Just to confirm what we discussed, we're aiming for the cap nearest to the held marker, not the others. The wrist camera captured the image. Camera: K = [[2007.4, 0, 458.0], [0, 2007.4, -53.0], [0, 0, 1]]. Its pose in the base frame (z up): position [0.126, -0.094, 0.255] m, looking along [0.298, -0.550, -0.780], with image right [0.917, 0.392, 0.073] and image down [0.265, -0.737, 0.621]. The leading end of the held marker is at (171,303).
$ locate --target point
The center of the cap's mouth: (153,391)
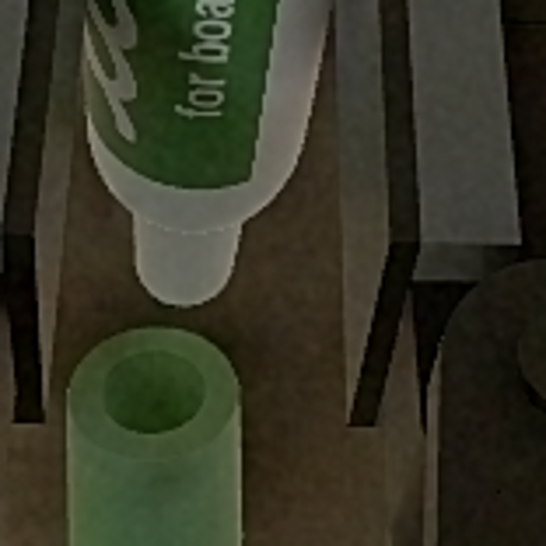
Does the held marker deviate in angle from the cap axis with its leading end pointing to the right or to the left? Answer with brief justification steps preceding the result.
Leading end at (171,303)
30 mm back along its center line: (185,129)
If it were straight, that would be at (169,41)
The difference has a component of 14.4 px to the right
At about 13.38 px/mm, that's 14.4 / 13.38 = 1.1 mm
Its rear end leans asin(1.1 / 30) = 2° that way, so its leading end points to the left
=> left
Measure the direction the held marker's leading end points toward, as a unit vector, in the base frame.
[0.25, -0.92, -0.29]
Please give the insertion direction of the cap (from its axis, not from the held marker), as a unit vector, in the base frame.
[0.32, -0.95, -0.01]
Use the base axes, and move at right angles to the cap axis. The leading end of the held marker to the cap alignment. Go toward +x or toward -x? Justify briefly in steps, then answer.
Move to the right ≈ -1.7 mm, along [0.95, 0.32, -0.05]
Move away from the viewer ≈ 3.5 mm, along [-0.05, -0.01, -1.00]
x: -1.7 × 0.95 + 3.5 × -0.05 = -1.8 mm
=> -x
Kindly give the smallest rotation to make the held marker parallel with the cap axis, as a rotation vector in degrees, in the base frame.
[-15, -5, 3]
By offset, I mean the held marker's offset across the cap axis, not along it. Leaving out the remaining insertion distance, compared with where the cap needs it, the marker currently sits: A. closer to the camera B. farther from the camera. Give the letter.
A
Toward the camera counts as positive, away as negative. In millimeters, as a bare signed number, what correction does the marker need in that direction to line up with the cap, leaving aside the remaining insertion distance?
-3.5
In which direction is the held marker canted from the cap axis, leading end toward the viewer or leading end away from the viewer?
away
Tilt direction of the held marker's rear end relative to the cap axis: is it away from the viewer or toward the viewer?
toward
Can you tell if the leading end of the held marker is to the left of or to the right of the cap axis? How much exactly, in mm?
1.7 mm right
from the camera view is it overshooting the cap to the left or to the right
to the right
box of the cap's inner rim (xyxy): [101, 351, 205, 433]
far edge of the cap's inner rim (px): (153,350)
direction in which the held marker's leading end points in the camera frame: [-0.15, 0.57, 0.81]
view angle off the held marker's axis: 25°
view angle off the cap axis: 39°
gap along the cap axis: 16.0 mm
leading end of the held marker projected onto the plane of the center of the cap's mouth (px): (172,421)
